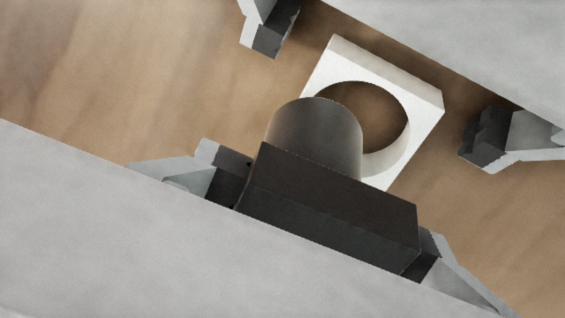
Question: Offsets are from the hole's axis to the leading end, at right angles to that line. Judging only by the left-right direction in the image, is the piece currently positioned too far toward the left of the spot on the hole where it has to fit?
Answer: Yes

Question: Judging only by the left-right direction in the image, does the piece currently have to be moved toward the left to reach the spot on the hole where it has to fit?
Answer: No

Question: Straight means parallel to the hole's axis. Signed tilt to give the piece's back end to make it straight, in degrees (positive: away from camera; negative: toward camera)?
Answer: -7°

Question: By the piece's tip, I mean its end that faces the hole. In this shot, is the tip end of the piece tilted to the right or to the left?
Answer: It's tilted to the left.

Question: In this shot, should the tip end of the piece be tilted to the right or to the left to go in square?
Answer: It should be tilted to the right.

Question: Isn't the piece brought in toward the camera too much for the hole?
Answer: No

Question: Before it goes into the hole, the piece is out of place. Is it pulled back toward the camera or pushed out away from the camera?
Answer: Pushed out
